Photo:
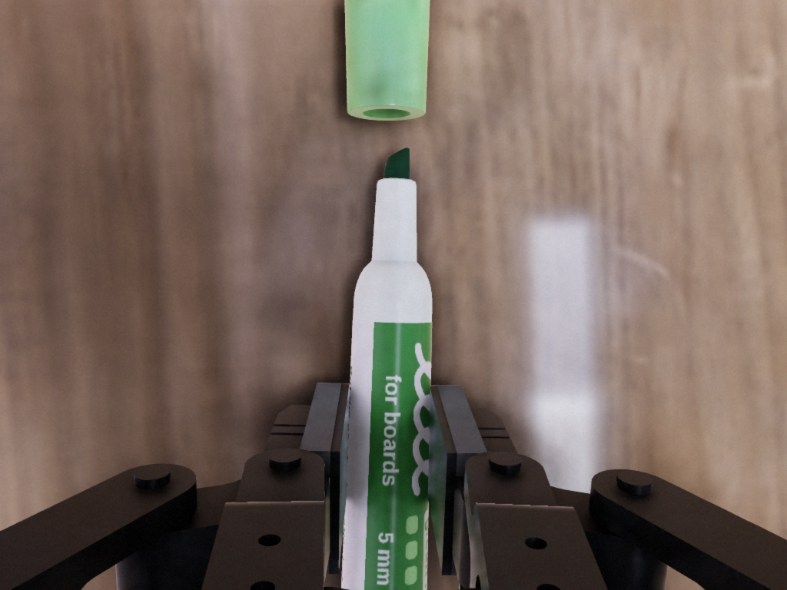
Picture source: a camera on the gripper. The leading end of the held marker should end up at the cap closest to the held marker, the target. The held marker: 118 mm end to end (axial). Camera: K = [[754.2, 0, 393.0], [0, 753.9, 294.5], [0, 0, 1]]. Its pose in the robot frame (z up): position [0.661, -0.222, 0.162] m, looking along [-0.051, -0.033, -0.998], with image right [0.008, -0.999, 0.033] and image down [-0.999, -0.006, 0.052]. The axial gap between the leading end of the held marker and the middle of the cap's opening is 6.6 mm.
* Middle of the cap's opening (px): [386, 113]
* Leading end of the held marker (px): [401, 147]
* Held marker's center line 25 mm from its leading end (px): [397, 271]
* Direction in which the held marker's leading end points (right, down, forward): [0.03, -1.00, -0.02]
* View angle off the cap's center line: 79°
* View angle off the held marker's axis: 80°
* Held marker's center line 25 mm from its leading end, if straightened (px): [400, 271]
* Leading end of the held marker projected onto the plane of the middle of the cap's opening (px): [402, 115]
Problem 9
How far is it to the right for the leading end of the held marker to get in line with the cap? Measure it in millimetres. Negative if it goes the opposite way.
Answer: -3.1
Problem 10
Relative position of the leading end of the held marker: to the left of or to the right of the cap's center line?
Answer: Right
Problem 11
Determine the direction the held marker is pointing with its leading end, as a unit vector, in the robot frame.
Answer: [1.00, -0.02, -0.03]
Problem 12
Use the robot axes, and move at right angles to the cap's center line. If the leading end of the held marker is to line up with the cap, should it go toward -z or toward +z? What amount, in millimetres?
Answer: 1.4 mm +z
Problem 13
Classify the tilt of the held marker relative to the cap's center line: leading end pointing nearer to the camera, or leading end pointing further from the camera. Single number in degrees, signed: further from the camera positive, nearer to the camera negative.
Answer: 1
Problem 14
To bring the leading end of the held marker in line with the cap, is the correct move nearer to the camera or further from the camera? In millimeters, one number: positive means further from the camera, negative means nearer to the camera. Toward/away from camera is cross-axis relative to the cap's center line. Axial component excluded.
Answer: -1.5
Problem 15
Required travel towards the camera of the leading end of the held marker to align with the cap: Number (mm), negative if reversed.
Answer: 1.5
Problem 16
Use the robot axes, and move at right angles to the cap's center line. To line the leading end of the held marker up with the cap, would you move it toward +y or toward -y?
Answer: +y
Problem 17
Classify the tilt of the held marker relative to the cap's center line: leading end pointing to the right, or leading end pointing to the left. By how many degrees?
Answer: 1° right
